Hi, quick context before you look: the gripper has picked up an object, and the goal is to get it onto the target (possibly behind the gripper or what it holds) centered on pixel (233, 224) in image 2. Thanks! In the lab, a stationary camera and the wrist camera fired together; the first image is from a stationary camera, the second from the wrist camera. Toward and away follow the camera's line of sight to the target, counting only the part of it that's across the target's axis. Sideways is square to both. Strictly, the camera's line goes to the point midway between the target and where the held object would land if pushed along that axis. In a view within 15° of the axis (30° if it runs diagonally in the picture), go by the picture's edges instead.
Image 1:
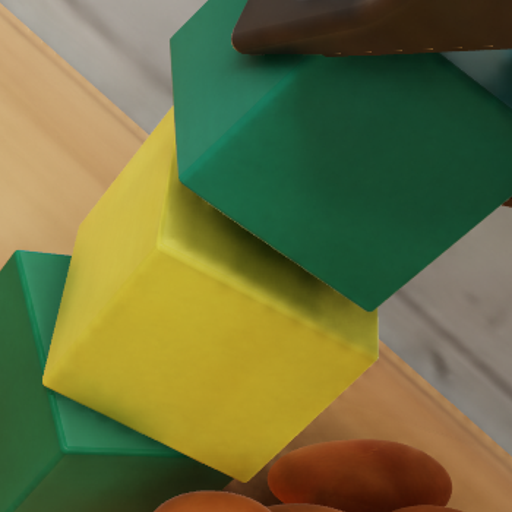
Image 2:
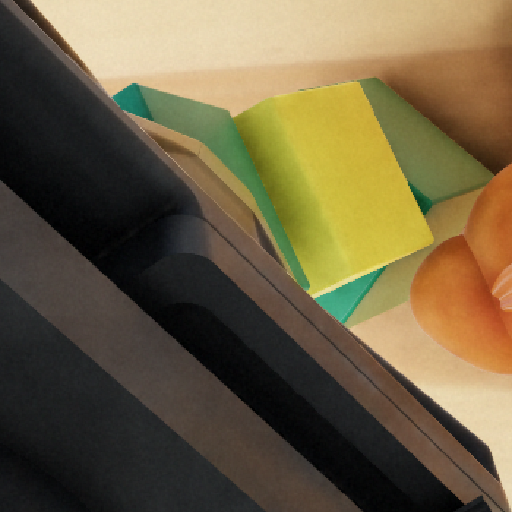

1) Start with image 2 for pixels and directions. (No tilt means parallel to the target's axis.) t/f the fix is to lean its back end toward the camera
false

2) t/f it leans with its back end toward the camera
true

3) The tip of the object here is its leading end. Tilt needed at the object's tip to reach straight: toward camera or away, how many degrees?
Toward, 9°

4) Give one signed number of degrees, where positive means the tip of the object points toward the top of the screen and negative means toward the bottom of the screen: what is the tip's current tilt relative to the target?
-10

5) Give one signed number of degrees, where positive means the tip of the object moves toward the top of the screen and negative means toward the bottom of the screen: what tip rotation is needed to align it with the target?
10

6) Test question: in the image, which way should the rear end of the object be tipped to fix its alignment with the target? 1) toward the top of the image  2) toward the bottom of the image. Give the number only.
2

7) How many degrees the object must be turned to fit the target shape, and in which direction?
4° clockwise

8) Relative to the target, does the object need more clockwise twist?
Yes.

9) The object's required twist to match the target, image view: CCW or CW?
CW

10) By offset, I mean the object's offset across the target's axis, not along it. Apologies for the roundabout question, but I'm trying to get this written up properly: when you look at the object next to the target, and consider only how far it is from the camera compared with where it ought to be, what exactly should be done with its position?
Move it closer to the camera

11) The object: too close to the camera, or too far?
Too far

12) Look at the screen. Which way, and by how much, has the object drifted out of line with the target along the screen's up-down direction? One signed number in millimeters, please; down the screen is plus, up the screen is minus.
+0.6 mm

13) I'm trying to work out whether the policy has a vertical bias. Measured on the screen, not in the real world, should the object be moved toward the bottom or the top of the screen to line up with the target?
Top
